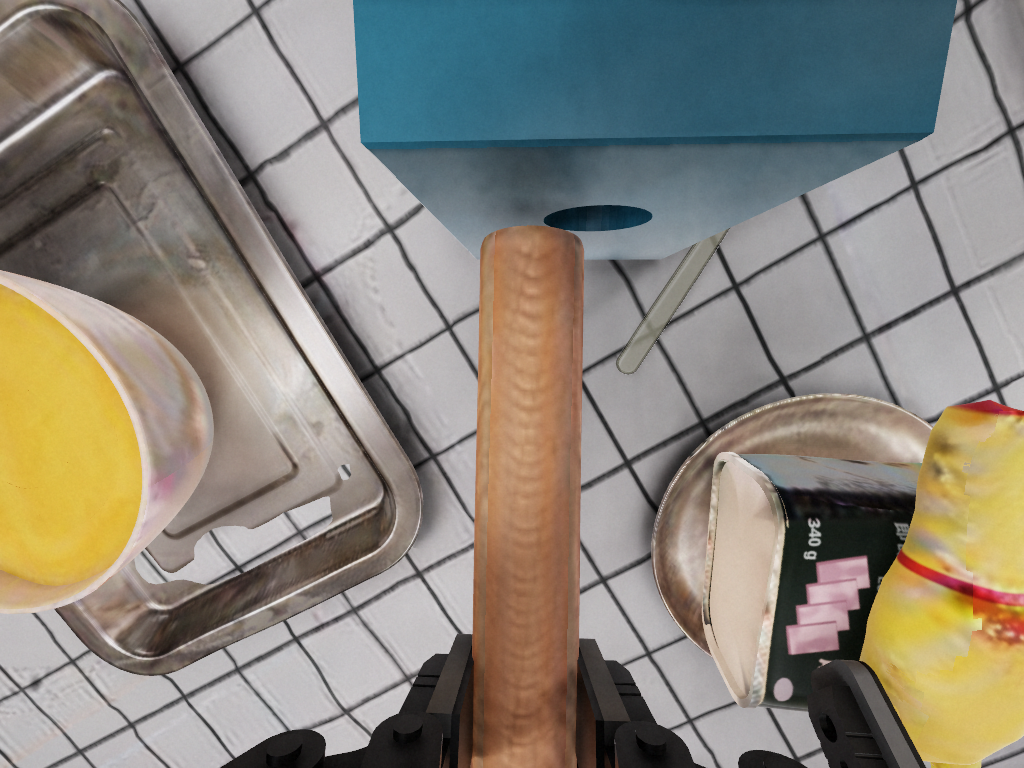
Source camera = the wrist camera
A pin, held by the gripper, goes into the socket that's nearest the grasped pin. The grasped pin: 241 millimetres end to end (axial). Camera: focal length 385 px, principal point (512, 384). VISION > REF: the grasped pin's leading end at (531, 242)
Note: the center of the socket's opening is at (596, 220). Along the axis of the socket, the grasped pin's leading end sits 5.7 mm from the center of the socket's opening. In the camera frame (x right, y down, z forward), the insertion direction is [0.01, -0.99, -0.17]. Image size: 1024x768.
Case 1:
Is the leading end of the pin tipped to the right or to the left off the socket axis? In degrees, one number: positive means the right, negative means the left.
0
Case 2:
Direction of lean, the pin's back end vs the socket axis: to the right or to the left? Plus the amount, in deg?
0°
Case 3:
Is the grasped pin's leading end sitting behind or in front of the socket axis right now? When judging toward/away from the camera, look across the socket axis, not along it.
In front
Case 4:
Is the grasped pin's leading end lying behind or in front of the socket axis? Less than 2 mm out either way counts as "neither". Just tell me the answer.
In front
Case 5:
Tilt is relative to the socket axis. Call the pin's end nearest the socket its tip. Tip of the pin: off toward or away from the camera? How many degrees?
Away, 9°
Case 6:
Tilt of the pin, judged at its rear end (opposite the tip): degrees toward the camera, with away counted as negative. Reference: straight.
9°
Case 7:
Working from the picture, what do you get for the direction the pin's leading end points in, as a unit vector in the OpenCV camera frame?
[0.02, -1.00, -0.01]
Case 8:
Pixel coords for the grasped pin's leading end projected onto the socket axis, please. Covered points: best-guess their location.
(595, 243)
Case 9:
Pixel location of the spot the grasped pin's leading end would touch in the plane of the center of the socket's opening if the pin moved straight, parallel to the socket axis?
(532, 218)
